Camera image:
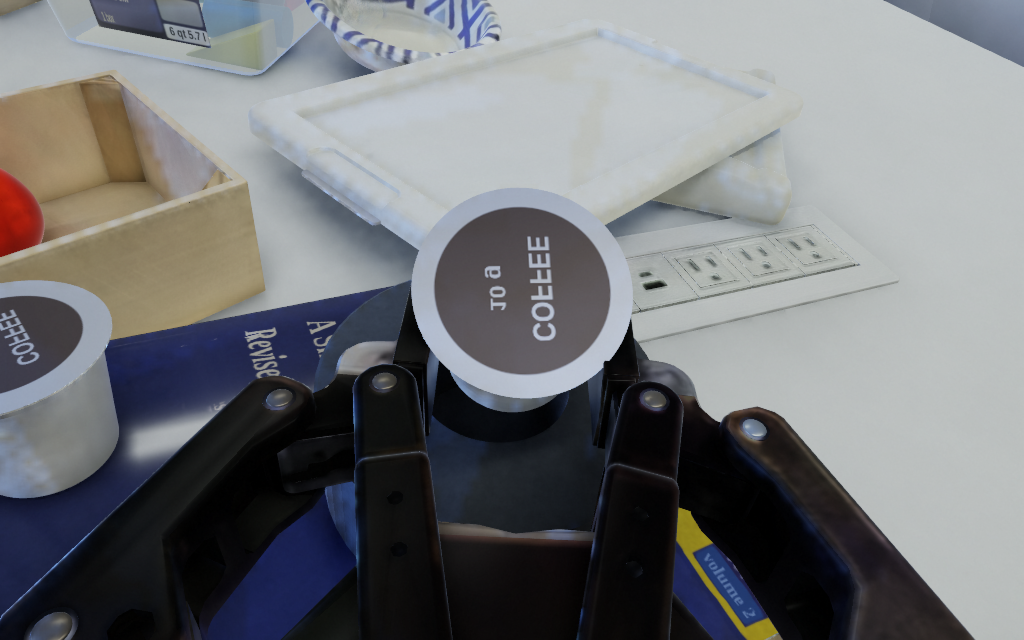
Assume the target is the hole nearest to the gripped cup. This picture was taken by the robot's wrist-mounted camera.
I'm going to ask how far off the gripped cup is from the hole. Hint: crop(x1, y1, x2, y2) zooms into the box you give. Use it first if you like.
crop(300, 100, 690, 490)
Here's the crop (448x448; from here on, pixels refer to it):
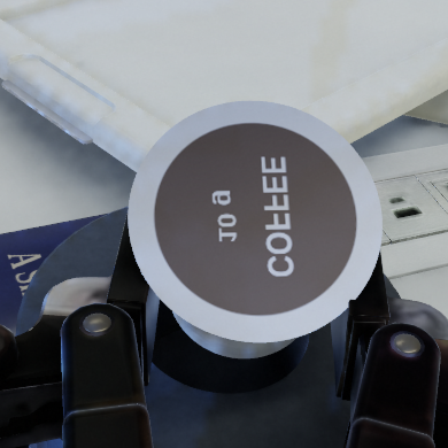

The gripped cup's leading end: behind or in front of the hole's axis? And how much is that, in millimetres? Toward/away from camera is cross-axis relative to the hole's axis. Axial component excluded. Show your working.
Bottom at (242, 283), hole at (222, 320)
Gap along the axis ≈ 12.0 mm
Pushed straight in, it lands at (237, 316)
Its miss has a component of 6.7 px away from the viewer
Scale that way ≈ 2.93 px/mm
Offset = 6.7 / 2.93 = 2.3 mm
Final answer: behind, 2.3 mm

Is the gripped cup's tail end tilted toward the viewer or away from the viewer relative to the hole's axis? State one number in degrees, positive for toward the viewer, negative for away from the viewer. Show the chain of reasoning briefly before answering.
If it were straight, the gripped cup would be seen about 45° from end-on
It's seen about 16° from end-on
Its tail end leans 45 - 16 = 29° toward the viewer, so its bottom points away from the viewer
Final answer: 29

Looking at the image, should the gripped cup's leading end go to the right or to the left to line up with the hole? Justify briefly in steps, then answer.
Bottom at (242, 283), hole at (222, 320)
Gap along the axis ≈ 12.0 mm
Pushed straight in, it lands at (237, 316)
Its miss has a component of 14.1 px to the right
Scale that way ≈ 3.94 px/mm
Offset = 14.1 / 3.94 = 3.6 mm
Final answer: left
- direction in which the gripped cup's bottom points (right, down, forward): [-0.05, 0.31, 0.95]
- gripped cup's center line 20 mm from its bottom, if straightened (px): (253, 222)
